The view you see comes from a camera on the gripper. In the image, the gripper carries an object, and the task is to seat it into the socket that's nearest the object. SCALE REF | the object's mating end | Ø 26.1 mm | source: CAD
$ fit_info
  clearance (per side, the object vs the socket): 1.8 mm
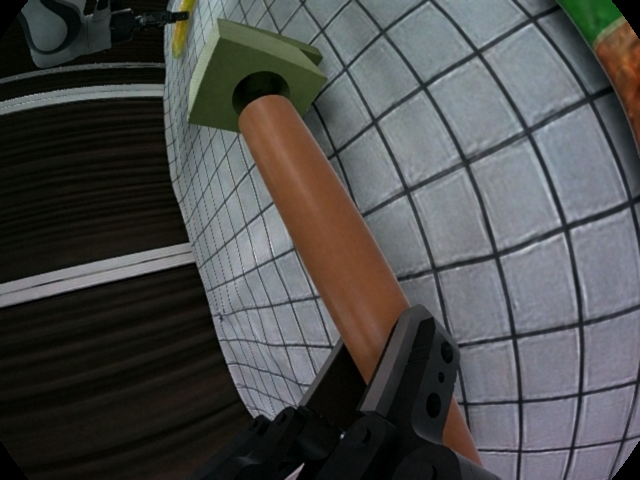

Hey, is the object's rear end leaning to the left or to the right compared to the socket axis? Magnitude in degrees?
Right, 5 degrees
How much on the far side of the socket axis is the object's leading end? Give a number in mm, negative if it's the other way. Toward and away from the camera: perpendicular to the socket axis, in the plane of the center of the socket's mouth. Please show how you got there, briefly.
Leading end at (265, 116), socket at (261, 97)
Gap along the axis ≈ 17.5 mm
Pushed straight in, it lands at (258, 99)
Its miss has a component of 0.5 px further from the camera
Scale that way ≈ 1.65 px/mm
Offset = 0.5 / 1.65 = 0.3 mm
So: 0.3
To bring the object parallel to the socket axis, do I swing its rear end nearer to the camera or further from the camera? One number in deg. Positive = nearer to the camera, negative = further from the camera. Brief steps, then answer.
If it were straight, the object would be seen about 33° from end-on
It's seen about 47° from end-on
Its rear end leans 47 - 33 = 14° further from the camera, so its leading end points nearer to the camera
So: 14
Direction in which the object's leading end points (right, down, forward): [-0.45, -0.87, 0.22]
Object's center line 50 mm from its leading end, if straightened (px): (295, 194)
